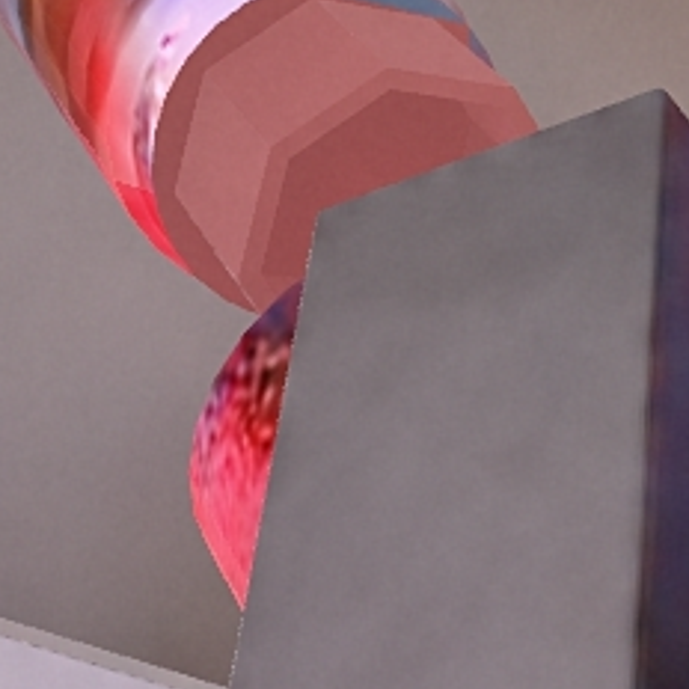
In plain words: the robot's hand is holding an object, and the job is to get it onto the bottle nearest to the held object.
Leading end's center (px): [419, 418]
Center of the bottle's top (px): [411, 234]
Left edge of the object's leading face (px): [187, 470]
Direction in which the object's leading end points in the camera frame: [-0.45, -0.45, 0.77]
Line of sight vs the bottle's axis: 27.4°
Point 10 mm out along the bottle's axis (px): [460, 288]
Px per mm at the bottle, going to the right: 14.5
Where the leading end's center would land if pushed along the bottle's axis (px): [331, 308]

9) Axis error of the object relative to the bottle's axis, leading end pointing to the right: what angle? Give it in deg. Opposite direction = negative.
-3.8

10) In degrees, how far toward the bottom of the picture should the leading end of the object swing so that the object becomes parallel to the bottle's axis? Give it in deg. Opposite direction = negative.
11.7

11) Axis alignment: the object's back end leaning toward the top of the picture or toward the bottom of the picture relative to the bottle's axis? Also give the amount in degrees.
11.7° down

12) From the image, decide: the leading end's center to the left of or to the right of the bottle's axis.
Left

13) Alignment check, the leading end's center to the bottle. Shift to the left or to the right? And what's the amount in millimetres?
6 mm right

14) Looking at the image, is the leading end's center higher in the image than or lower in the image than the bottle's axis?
Lower
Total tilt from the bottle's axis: 12.4°
